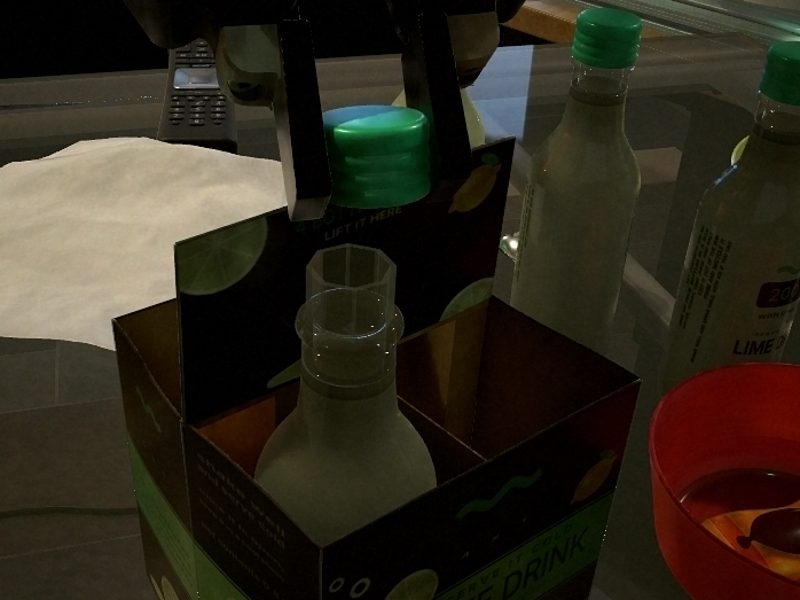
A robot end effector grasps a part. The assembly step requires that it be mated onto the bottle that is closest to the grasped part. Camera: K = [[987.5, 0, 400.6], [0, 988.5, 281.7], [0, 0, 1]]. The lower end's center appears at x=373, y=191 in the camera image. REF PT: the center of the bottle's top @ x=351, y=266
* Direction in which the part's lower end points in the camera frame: [0.02, 0.93, 0.38]
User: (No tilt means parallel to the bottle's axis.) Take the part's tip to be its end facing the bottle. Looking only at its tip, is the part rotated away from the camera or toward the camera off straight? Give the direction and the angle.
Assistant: Toward the camera, 11°
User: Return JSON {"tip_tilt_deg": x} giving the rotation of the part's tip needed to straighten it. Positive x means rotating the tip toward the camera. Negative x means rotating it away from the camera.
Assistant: {"tip_tilt_deg": -11}
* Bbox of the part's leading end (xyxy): [314, 175, 431, 210]
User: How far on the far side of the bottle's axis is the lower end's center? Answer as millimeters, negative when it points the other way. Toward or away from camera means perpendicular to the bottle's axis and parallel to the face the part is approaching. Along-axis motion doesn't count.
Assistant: 3.8
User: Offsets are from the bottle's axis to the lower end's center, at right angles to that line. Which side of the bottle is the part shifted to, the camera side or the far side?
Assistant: The far side, 3.8 mm.
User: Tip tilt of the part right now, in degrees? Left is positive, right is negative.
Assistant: -4°
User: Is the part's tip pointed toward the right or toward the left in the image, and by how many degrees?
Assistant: Toward the right, 4°
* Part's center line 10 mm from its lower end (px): x=371, y=147
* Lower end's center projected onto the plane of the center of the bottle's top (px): x=370, y=258
